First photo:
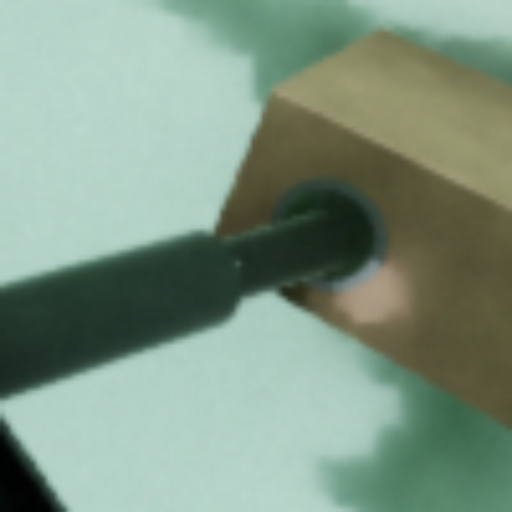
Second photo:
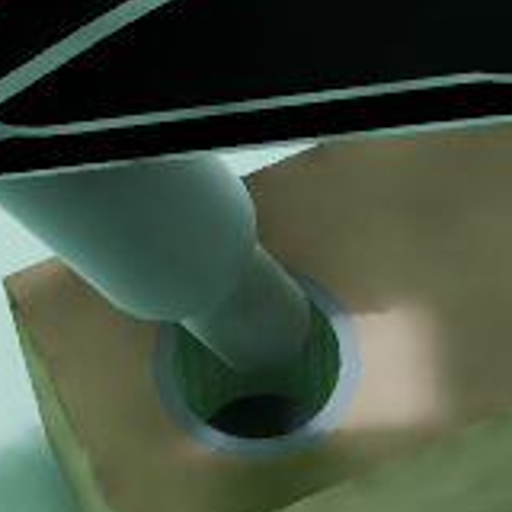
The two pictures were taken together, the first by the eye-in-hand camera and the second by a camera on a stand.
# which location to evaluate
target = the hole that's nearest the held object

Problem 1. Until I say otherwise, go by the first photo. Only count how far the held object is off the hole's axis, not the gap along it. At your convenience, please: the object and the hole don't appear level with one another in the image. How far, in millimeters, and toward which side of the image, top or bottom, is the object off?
Toward the top, 0.9 mm
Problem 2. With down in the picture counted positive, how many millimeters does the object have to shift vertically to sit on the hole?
0.9 mm
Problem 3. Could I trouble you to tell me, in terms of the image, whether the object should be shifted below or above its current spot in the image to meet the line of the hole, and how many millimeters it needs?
Below, 0.9 mm
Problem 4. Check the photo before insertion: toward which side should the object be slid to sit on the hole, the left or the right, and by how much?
The left, 1.3 mm
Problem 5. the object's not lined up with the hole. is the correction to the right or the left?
to the left
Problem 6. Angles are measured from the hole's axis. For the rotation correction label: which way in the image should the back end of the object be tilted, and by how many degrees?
Right, 15°
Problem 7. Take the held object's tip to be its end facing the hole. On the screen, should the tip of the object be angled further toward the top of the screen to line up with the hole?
Yes
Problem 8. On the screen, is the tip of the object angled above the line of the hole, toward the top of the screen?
No
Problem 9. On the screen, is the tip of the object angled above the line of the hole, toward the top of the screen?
No
